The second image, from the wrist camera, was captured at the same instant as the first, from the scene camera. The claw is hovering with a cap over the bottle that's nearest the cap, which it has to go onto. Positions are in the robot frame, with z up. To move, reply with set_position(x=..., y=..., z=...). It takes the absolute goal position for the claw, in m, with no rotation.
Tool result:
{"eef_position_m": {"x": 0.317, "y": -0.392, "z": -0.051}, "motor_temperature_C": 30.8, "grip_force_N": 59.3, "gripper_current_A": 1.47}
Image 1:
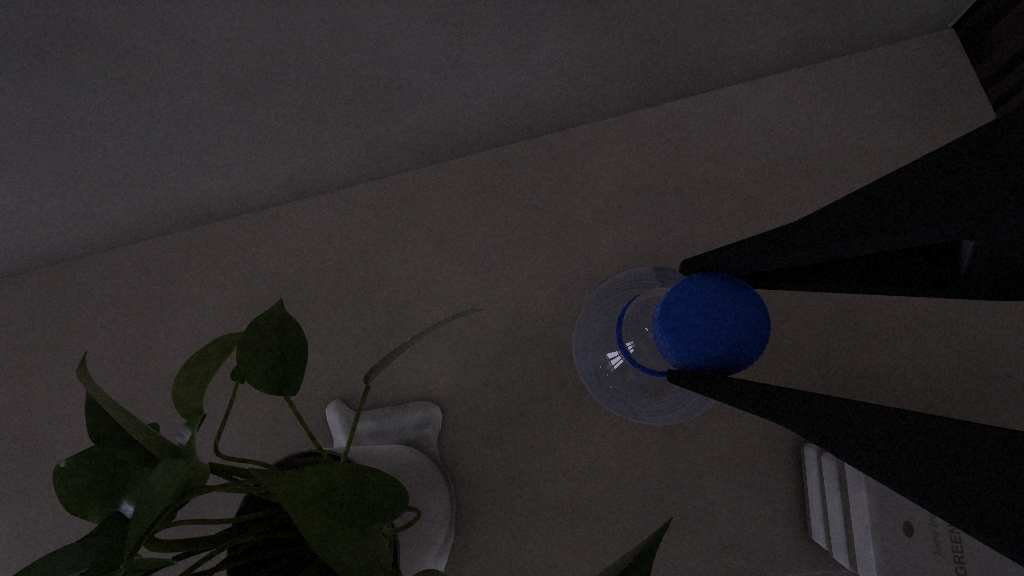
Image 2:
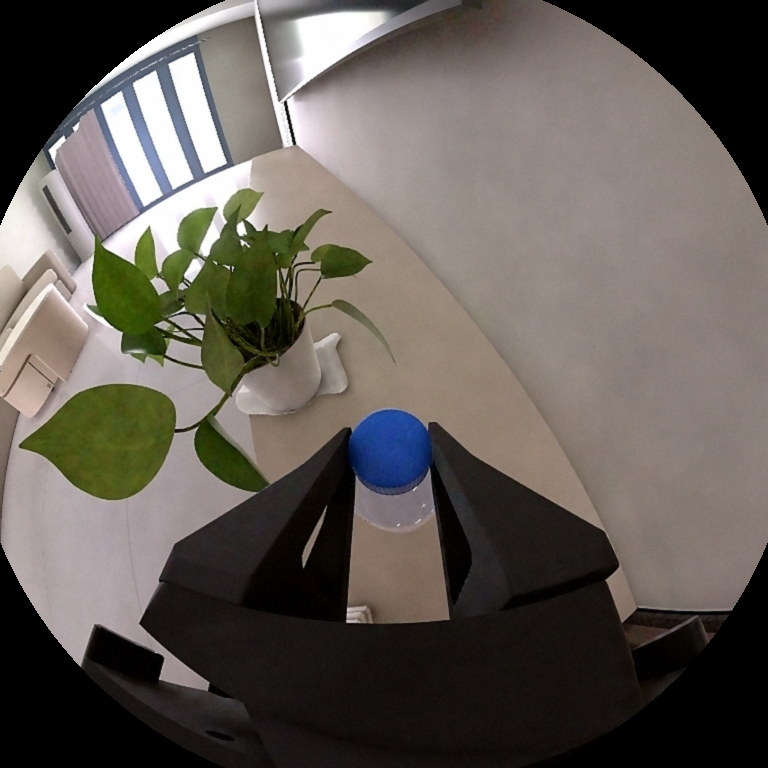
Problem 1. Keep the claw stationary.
set_position(x=0.317, y=-0.392, z=-0.051)
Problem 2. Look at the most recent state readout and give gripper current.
1.47 A
